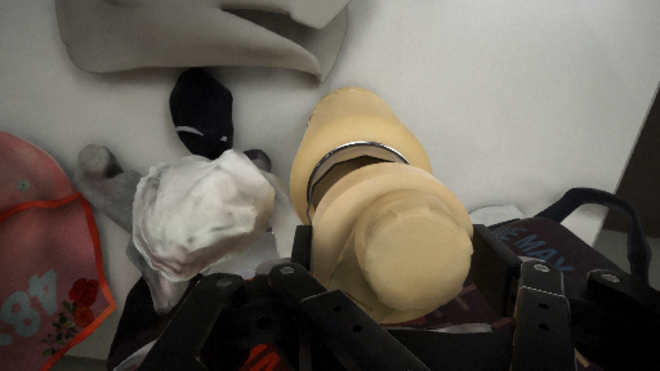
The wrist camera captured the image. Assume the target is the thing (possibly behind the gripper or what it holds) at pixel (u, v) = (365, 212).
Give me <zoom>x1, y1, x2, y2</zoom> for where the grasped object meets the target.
<zoom>240, 130, 480, 370</zoom>
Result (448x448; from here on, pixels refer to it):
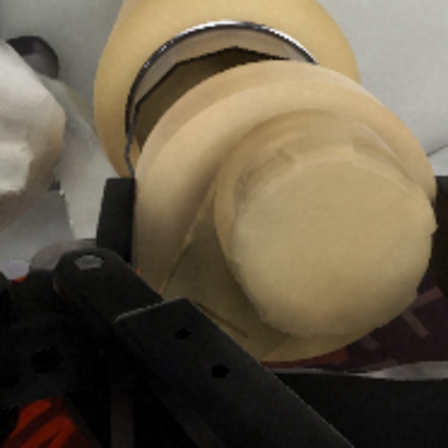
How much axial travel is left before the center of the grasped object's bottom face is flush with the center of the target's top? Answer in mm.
26.2 mm
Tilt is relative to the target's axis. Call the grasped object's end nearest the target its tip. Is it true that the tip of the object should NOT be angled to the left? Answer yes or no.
yes
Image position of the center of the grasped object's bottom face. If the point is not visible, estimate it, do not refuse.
[270, 194]
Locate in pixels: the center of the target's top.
[234, 153]
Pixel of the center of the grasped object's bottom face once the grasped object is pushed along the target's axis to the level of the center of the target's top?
[260, 153]
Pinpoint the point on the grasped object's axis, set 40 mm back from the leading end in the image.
[307, 279]
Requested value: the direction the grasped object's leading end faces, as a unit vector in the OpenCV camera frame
[-0.05, -0.29, 0.95]
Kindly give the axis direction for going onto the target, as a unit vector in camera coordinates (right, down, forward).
[0.02, -0.33, 0.94]
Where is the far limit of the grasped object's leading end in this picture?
[294, 311]
